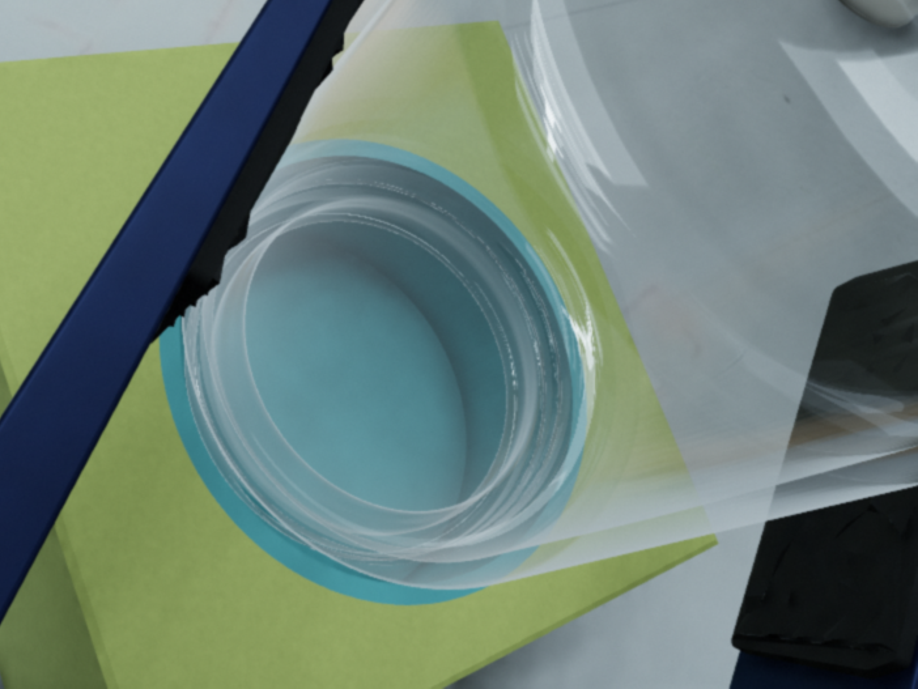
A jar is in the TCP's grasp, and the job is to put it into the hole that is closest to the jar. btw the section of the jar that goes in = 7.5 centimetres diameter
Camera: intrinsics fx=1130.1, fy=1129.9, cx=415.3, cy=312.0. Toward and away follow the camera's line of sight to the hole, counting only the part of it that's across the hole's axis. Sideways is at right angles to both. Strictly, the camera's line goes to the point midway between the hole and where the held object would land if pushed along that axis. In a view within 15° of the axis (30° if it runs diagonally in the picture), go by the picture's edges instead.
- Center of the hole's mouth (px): [394, 357]
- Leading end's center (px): [362, 374]
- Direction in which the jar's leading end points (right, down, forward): [-0.46, 0.32, 0.83]
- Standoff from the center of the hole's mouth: 3 mm
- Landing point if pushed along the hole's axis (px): [353, 380]
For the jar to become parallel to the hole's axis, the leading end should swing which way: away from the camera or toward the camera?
Toward
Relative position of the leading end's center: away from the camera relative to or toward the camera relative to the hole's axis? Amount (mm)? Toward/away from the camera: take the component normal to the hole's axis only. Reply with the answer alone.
Toward, 9 mm
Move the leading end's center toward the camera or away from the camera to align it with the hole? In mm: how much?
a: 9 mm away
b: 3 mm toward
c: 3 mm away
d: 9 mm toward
a
